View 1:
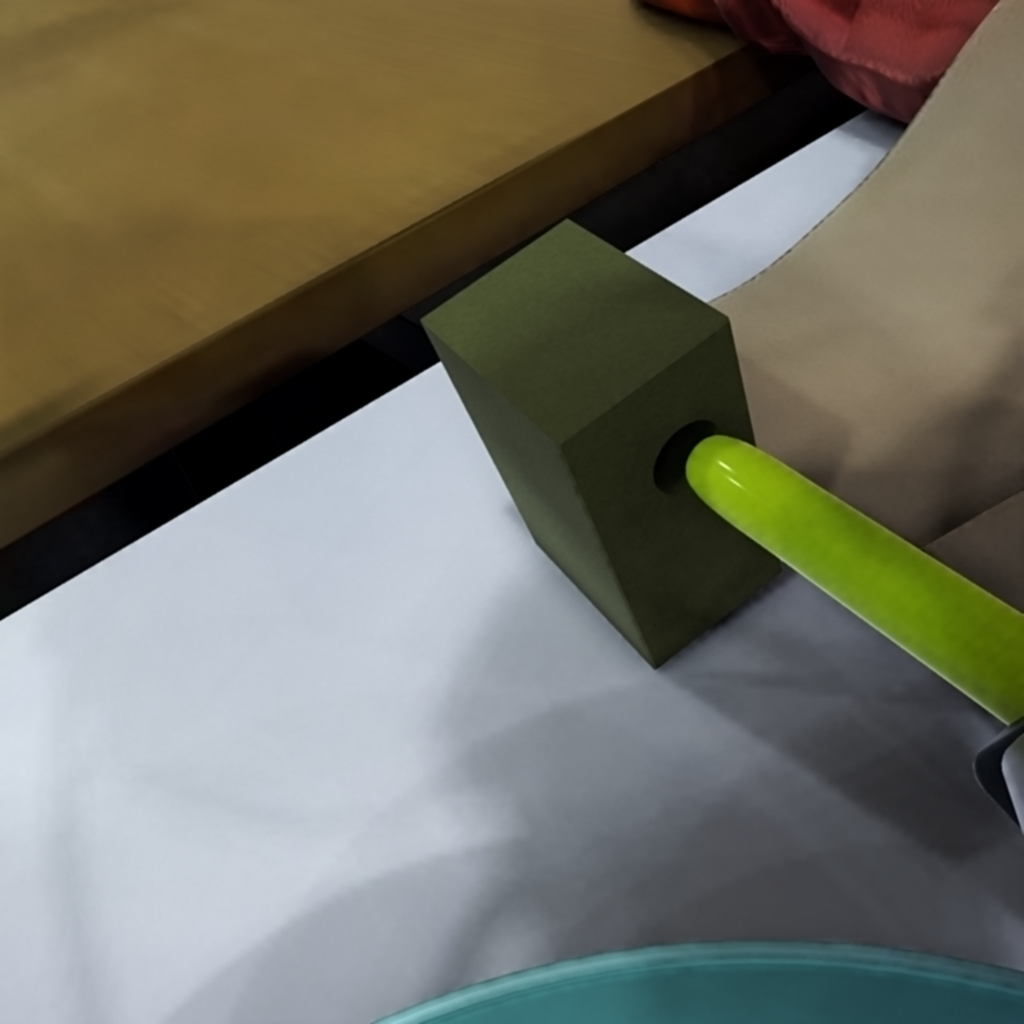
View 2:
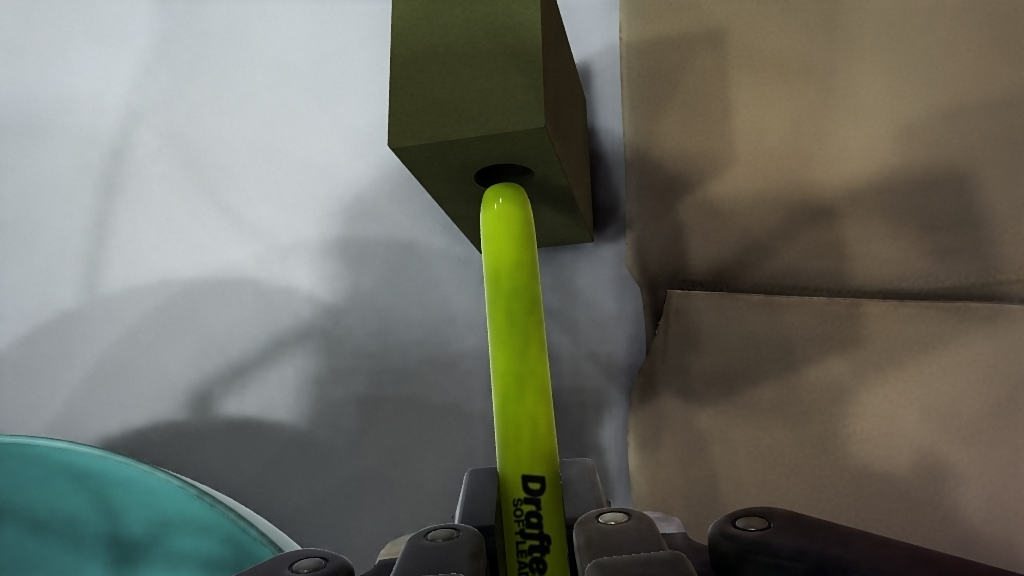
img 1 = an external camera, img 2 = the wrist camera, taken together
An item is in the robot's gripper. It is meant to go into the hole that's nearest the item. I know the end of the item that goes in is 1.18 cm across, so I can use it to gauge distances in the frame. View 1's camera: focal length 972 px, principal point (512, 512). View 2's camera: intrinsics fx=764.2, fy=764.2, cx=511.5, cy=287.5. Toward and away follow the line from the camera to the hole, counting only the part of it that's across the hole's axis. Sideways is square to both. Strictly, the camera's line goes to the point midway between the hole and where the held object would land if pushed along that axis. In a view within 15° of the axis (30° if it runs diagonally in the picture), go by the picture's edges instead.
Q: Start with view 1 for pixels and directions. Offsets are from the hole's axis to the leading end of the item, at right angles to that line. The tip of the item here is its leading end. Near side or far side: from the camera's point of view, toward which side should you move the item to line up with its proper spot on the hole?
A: Far side
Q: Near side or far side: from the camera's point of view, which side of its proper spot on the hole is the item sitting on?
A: Near side
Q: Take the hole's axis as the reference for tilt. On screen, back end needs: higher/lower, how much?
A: Lower, 3°
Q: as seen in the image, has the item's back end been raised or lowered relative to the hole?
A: it's been raised.
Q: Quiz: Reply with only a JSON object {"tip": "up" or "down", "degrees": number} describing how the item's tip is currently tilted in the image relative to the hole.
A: {"tip": "down", "degrees": 3}
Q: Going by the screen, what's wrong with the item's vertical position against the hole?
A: It's high
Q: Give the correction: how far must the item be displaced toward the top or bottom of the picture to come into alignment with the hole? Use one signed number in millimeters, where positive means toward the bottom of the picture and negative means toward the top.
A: +2 mm
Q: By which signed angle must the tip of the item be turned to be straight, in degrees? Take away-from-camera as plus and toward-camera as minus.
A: +2°
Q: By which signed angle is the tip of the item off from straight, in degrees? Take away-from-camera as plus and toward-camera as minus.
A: -2°
